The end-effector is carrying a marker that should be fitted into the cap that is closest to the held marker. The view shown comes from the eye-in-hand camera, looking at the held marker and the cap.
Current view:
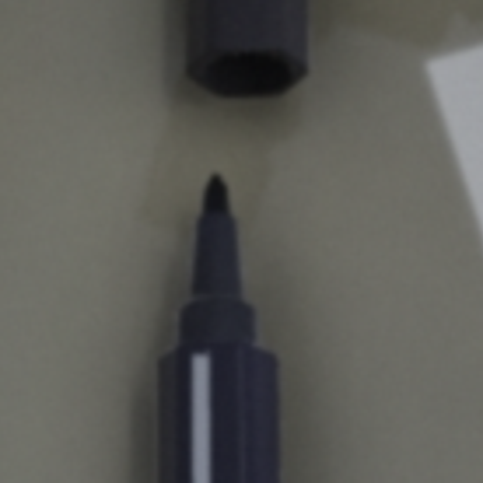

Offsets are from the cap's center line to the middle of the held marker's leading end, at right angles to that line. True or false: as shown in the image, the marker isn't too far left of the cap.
False
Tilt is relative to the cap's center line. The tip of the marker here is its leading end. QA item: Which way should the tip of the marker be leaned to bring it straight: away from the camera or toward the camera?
The tip should be leaned 3.5° toward the camera.
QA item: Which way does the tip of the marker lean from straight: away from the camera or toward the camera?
The tip leans 3.5° away from the camera.
